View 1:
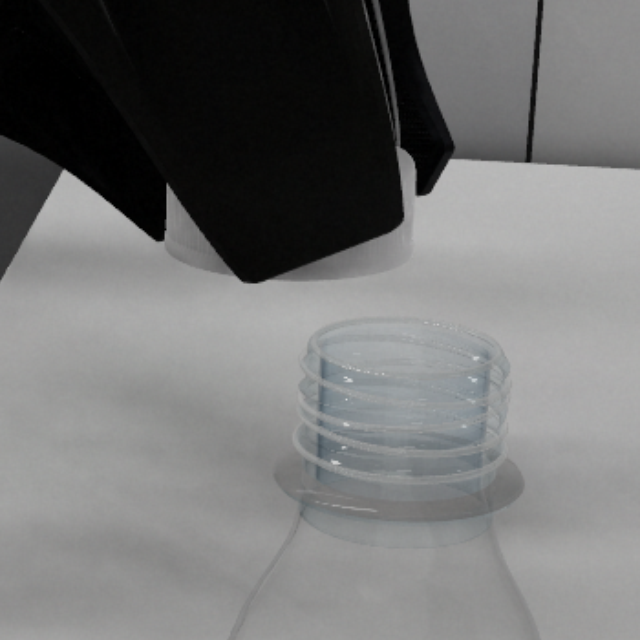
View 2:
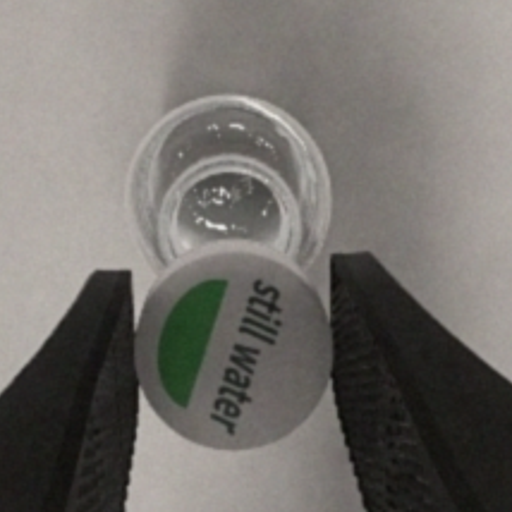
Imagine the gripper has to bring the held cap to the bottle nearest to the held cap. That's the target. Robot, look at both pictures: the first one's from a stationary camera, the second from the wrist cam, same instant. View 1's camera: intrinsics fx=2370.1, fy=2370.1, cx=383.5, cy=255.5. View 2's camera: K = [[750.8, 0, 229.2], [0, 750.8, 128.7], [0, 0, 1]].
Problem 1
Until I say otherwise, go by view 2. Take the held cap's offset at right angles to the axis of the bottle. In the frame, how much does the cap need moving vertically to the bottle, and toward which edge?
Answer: 15 mm, toward the top edge
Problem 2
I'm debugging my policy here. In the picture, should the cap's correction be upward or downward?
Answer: Upward
